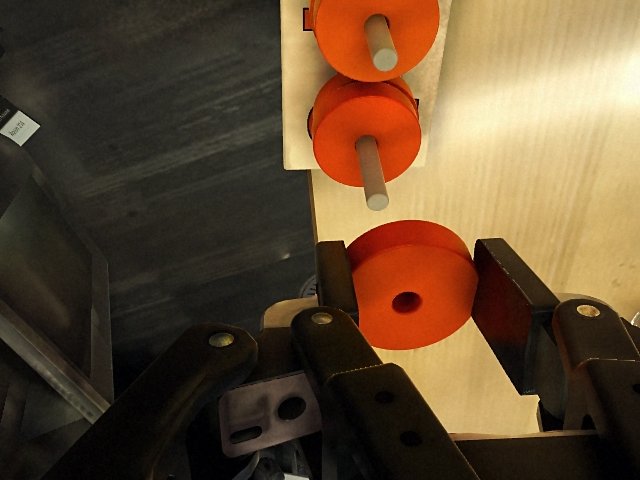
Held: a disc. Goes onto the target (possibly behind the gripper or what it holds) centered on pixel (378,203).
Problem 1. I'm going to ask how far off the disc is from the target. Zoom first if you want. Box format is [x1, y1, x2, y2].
[310, 180, 530, 400]
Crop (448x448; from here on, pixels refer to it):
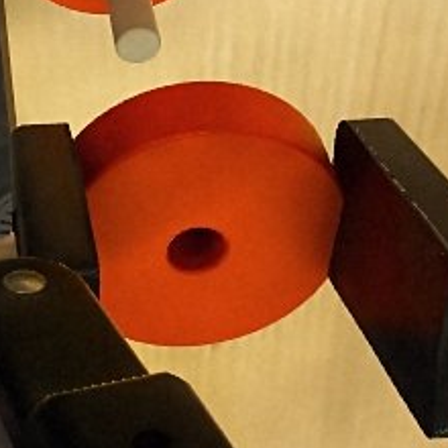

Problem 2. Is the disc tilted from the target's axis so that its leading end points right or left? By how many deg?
1 deg left

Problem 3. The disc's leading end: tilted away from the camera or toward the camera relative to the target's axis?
away
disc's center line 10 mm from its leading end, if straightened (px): (200, 250)
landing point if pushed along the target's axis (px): (153, 44)
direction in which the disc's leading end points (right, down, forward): [-0.07, -0.61, 0.79]
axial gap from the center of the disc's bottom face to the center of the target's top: 31 mm
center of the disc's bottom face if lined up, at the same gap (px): (170, 196)
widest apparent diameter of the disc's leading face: 285 px
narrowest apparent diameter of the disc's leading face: 209 px
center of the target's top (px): (138, 47)
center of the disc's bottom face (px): (187, 193)
